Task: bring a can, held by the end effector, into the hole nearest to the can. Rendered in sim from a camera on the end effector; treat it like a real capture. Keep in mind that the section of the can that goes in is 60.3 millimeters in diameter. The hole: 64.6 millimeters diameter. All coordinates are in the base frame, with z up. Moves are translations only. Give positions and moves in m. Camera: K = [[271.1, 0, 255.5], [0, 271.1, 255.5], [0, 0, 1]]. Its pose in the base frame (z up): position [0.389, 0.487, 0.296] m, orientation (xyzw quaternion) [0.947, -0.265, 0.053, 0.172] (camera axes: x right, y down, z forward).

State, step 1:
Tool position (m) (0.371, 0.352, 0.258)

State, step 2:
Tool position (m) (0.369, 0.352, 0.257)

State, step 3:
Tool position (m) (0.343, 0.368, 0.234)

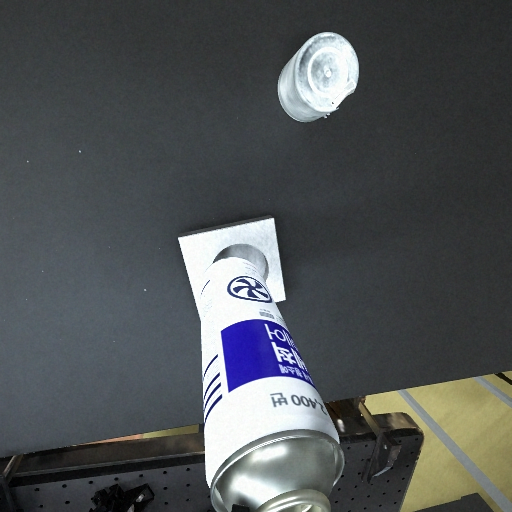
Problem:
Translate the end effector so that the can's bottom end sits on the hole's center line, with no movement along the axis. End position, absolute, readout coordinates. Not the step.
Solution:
(0.354, 0.360, 0.234)
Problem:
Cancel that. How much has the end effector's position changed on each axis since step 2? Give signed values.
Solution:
(-0.026, 0.016, -0.023)
